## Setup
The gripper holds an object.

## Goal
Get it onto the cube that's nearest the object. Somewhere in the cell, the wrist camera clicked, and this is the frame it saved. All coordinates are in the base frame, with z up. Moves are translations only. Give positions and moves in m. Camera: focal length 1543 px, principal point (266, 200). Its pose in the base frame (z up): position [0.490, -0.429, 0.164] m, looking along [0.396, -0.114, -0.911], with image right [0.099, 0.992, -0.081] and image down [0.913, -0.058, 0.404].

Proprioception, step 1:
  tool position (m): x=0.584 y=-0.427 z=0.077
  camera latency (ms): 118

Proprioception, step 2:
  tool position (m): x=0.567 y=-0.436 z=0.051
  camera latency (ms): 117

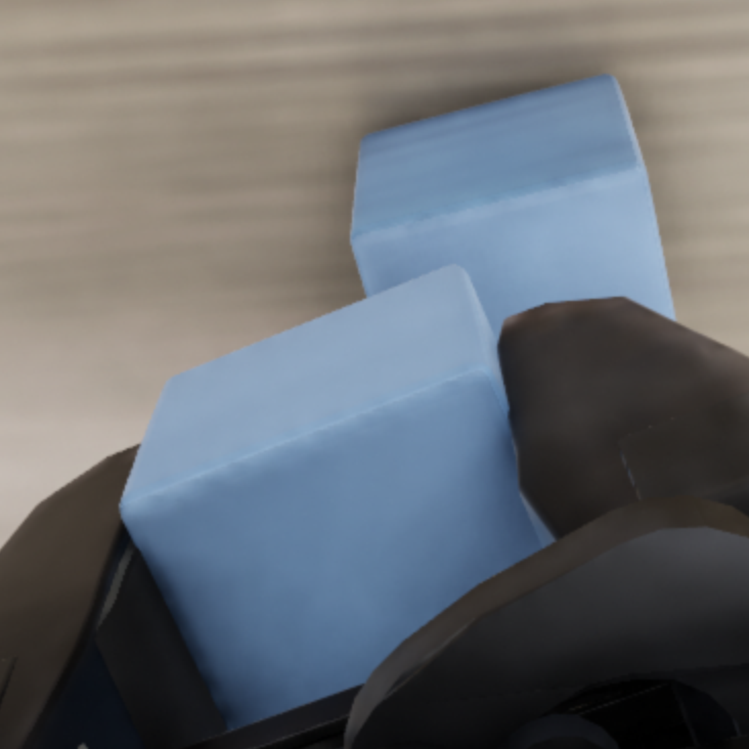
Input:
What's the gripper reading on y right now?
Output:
-0.436

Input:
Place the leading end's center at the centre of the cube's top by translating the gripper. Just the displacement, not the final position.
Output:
x=-0.002 y=0.015 z=-0.019

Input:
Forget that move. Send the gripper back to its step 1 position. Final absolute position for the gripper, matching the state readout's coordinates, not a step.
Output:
x=0.584 y=-0.427 z=0.077

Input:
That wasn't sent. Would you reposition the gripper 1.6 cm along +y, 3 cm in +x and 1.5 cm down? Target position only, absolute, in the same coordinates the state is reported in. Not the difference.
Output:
x=0.597 y=-0.420 z=0.036
